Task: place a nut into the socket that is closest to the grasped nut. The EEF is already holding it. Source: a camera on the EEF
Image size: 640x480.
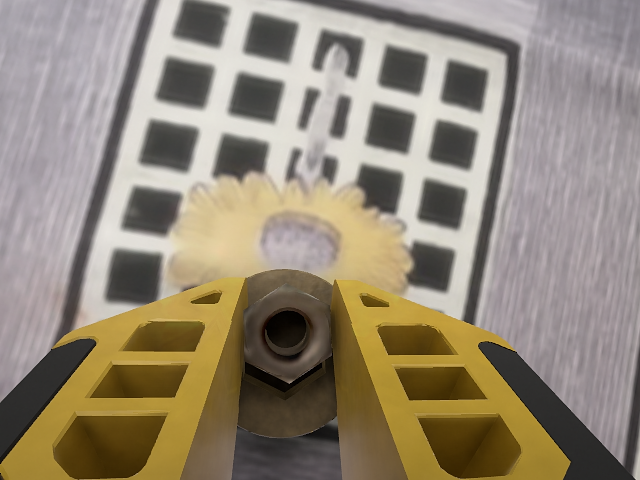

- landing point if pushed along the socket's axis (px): (286, 327)
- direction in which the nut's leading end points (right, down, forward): [-0.10, 0.10, 0.99]
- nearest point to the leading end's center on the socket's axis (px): (283, 352)
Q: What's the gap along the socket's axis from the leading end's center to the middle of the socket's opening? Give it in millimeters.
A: Hard to tell from nearly end-on: probably 0 to 9 mm. A side view would settle it.
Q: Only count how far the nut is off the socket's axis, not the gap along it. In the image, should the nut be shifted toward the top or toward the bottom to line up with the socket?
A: Toward the bottom
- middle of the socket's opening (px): (283, 352)
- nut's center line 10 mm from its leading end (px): (287, 332)
